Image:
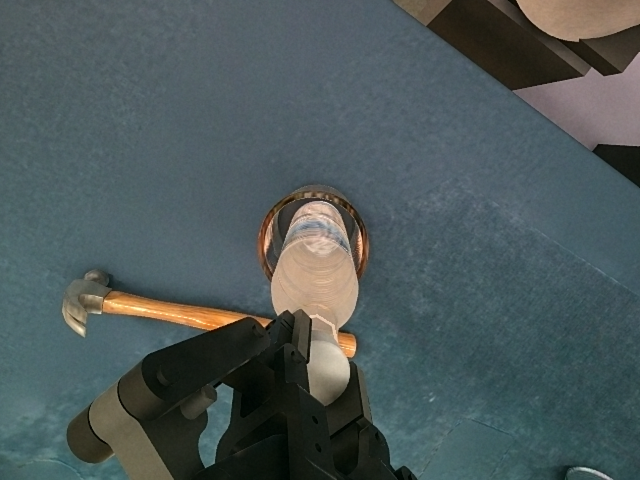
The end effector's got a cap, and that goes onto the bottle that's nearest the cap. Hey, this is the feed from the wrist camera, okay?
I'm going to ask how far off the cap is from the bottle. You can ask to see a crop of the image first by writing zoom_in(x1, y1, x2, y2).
zoom_in(250, 290, 400, 440)
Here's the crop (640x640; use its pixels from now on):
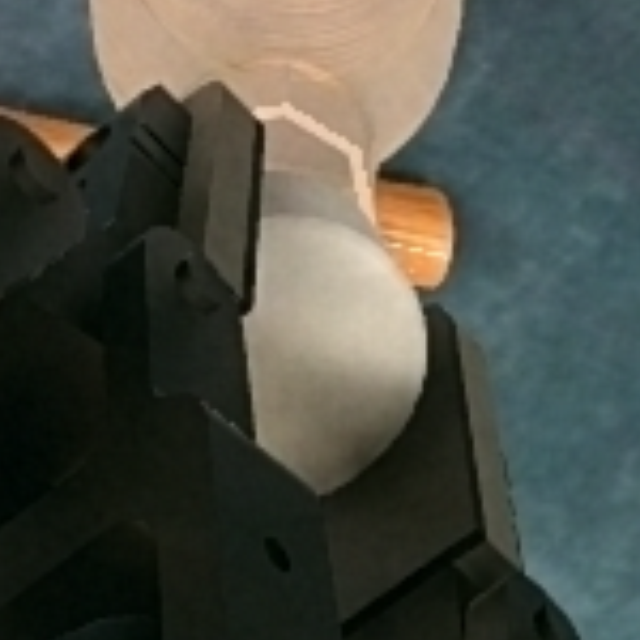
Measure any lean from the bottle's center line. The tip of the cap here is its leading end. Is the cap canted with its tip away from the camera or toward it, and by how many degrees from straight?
Tip away from the camera, 8°
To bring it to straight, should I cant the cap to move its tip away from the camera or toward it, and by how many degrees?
Tip toward the camera, 8°
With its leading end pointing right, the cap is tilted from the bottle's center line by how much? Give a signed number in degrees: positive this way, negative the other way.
-11
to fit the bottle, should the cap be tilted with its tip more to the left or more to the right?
right
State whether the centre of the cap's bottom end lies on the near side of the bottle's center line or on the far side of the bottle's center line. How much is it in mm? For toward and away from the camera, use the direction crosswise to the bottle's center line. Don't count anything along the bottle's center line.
Far side, 6.6 mm
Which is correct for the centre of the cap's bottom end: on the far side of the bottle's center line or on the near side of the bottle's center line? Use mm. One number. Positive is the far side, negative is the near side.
+6.6
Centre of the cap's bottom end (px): [257, 307]
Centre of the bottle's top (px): [265, 205]
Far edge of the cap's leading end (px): [252, 442]
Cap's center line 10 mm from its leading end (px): [273, 348]
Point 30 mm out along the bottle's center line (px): [256, 360]
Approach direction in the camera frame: [0.01, -0.26, 0.97]
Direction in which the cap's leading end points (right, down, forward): [-0.19, -0.13, 0.97]
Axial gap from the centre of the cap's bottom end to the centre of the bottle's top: 10.1 mm
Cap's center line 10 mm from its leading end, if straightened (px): [253, 361]
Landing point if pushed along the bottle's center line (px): [260, 258]
